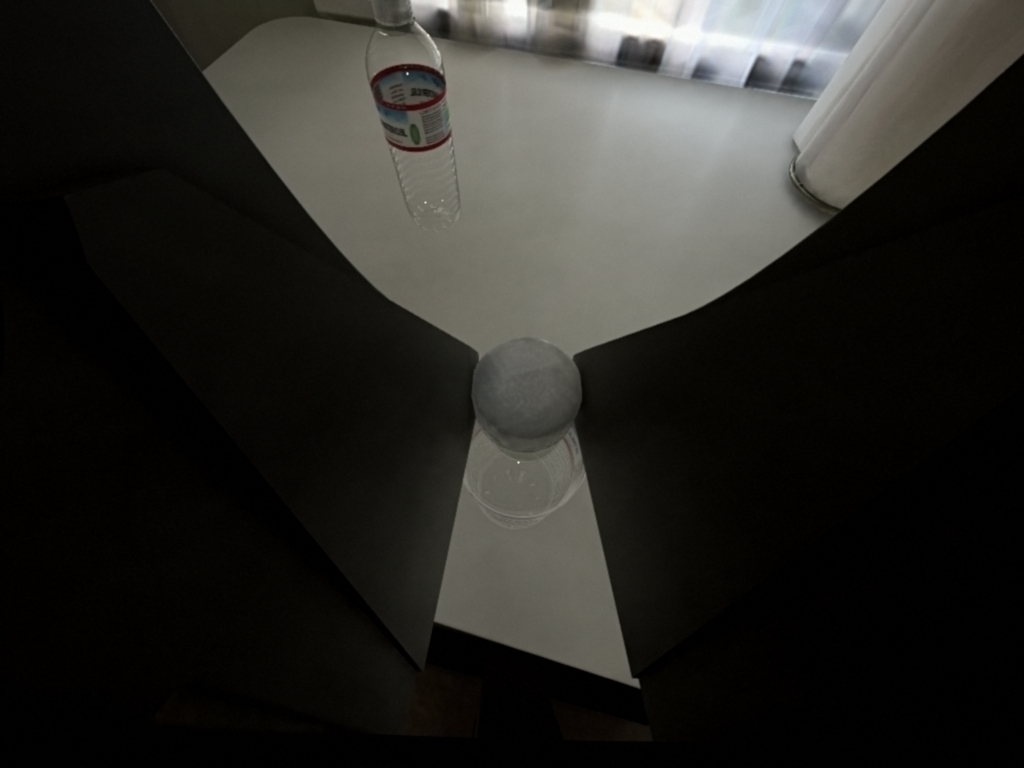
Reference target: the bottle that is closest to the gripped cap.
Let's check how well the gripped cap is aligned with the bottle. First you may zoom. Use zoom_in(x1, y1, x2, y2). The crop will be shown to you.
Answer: zoom_in(430, 330, 670, 570)
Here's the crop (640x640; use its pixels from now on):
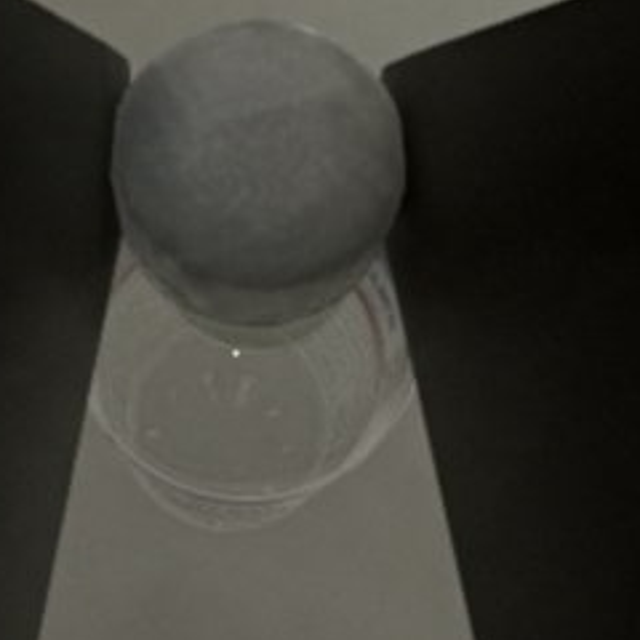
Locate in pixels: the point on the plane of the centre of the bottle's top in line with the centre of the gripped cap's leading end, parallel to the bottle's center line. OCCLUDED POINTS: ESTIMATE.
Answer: [239, 295]
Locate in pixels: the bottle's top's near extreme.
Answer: [242, 346]
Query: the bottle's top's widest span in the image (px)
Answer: 204 px
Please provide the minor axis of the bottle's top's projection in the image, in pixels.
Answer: 190 px
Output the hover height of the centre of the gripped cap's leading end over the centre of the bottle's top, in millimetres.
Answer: 38.3 mm
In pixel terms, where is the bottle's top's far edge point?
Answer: [271, 154]
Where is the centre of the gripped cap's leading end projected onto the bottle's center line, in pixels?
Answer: [275, 135]
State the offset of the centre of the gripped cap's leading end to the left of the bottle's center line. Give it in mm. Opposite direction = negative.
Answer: 1.4
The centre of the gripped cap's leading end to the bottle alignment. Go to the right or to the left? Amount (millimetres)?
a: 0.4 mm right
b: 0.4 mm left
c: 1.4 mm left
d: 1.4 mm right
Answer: d
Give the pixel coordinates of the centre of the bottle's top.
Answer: [257, 246]
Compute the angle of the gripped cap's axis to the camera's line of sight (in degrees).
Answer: 21°
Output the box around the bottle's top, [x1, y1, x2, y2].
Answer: [156, 154, 358, 346]
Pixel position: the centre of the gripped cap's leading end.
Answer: [252, 198]
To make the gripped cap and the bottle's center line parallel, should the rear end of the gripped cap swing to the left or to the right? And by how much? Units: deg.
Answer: 0°
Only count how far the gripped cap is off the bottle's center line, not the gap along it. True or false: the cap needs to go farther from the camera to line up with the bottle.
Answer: True
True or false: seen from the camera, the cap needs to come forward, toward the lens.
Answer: False
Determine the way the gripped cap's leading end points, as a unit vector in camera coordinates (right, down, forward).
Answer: [-0.01, 0.40, 0.92]
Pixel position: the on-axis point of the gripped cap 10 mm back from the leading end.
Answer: [256, 162]
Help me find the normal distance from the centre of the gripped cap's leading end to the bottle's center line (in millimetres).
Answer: 7.9 mm
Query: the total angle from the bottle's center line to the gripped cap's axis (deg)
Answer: 1°
